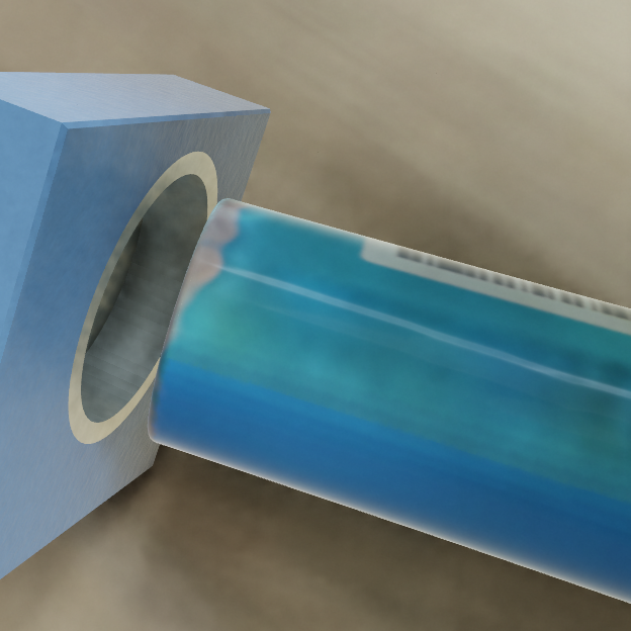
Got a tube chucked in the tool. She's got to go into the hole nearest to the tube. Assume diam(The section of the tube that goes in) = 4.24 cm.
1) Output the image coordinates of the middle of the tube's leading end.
(185, 318)

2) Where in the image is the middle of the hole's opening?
(147, 299)

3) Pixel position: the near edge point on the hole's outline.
(107, 282)

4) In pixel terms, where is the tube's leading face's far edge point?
(196, 324)

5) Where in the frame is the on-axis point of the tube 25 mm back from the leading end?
(330, 362)

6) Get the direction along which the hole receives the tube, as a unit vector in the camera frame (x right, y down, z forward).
[-0.87, -0.37, 0.32]

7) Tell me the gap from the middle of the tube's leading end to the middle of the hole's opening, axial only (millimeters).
8

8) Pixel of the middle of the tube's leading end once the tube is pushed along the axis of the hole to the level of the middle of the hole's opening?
(145, 301)

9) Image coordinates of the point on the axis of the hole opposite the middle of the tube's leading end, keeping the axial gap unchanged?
(187, 316)

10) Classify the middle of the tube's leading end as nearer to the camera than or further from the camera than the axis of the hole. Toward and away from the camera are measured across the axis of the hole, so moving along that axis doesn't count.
nearer

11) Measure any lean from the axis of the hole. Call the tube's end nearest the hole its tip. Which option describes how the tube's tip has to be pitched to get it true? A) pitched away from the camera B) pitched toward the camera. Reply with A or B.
A
